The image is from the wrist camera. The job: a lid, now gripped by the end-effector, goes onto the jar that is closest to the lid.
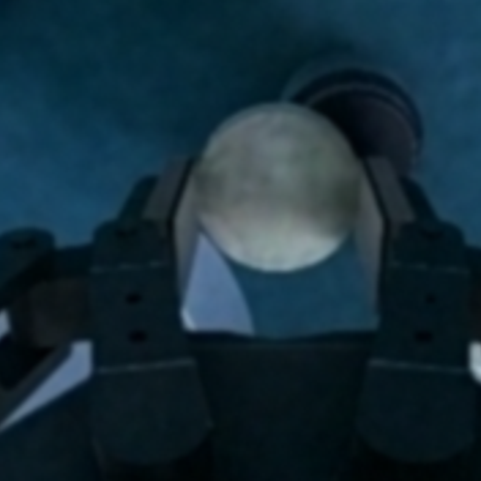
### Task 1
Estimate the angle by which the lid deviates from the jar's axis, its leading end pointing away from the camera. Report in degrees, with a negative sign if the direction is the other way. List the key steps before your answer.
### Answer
If it were straight, the lid would be seen about 24° from end-on
It's seen about 16° from end-on
Its back end leans 24 - 16 = 8° towards the camera, so its leading end points away from the camera
Final answer: 8
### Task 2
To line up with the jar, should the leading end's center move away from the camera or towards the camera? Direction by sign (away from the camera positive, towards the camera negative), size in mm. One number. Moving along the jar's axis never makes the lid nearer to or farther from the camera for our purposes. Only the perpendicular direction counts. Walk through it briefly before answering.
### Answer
Leading end at [277, 181], jar at [355, 156]
Gap along the axis ≈ 5.1 mm
Pushed straight on, it lands at [278, 173]
Its miss has a component of 8.7 px away from the camera
Scale that way ≈ 3.6 px/mm
Offset = 8.7 / 3.6 = 2.4 mm
Final answer: -2.4
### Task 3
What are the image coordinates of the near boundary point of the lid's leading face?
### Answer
[267, 103]
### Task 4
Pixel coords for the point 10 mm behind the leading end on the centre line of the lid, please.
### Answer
[278, 193]
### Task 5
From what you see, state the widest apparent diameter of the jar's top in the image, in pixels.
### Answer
134
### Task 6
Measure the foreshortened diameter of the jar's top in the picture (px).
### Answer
122
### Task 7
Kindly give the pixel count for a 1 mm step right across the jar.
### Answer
3.9
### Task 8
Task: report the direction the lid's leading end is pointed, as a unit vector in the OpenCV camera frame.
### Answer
[-0.03, -0.15, 0.99]
